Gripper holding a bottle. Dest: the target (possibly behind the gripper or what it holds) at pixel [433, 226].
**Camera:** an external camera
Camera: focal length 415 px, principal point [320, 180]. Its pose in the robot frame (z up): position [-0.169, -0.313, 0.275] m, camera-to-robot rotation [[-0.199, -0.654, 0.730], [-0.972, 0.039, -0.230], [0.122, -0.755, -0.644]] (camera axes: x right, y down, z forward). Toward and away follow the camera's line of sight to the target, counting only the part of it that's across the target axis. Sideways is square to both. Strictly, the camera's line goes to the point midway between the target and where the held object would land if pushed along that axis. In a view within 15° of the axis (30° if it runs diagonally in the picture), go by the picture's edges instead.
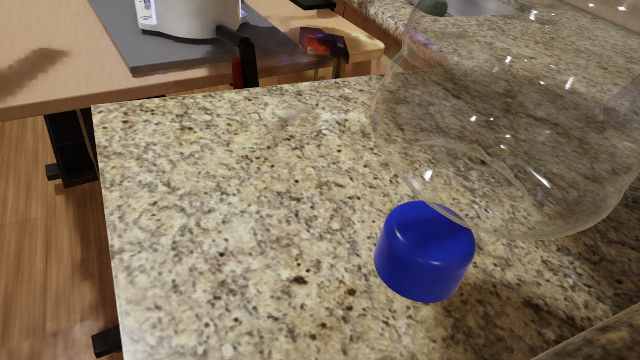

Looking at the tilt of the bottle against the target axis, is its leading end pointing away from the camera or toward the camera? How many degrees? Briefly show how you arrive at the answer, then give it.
If it were straight, the bottle would be seen about 56° from end-on
It's seen about 66° from end-on
Its back end leans 66 - 56 = 10° away from the camera, so its leading end points toward the camera
Answer: 10° toward
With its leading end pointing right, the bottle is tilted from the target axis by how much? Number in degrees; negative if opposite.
-6
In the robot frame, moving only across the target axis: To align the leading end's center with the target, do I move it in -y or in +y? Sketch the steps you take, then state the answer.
Move right ≈ -3.0 mm, along [-0.64, -0.77, 0.00]
Move away from the camera ≈ 0.5 mm, along [0.77, -0.64, 0.00]
y: -3.0 × -0.77 + 0.5 × -0.64 = 2.0 mm
Answer: +y
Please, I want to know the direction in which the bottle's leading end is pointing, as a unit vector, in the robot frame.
[-0.07, 0.20, -0.98]
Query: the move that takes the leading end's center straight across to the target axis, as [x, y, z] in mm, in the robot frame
[2.3, 1.9, 0.0]
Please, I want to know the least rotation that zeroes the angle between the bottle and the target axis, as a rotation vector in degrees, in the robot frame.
[-11, -4, 0]
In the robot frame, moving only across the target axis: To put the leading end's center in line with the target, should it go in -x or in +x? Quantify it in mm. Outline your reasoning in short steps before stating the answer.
Move right ≈ -3.0 mm, along [-0.64, -0.77, 0.00]
Move away from the camera ≈ 0.5 mm, along [0.77, -0.64, 0.00]
x: -3.0 × -0.64 + 0.5 × 0.77 = 2.3 mm
Answer: 2.3 mm +x
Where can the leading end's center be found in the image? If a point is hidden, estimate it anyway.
[465, 179]
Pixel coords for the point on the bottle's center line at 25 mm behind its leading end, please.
[512, 102]
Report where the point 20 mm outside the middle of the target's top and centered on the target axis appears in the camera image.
[453, 180]
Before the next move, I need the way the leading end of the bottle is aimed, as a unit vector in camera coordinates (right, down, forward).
[-0.30, 0.79, 0.53]
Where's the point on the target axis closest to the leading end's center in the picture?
[455, 174]
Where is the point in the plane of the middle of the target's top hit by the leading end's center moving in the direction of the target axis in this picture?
[441, 231]
